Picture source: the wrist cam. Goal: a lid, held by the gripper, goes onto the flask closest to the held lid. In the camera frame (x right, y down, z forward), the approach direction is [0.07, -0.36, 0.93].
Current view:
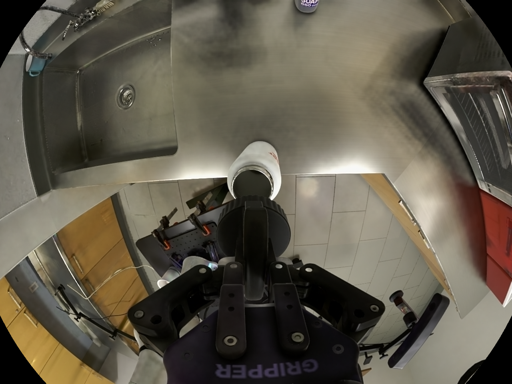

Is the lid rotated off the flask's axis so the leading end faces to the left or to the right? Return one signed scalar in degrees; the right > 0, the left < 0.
-5
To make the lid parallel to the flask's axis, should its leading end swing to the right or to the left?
right
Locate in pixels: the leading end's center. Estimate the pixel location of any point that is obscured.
(252, 226)
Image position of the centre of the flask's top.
(251, 188)
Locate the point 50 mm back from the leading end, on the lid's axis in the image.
(253, 259)
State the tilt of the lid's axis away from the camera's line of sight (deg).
32°
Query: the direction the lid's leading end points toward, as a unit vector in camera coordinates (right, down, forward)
[-0.02, -0.38, 0.93]
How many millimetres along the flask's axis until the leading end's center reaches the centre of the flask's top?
Can't tell exactly from this far: about 98 to 128 mm. A closer look would help.
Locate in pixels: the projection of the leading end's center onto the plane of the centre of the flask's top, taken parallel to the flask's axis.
(258, 190)
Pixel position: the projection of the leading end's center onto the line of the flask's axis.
(242, 224)
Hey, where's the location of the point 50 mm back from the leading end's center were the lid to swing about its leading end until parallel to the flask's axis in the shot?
(247, 258)
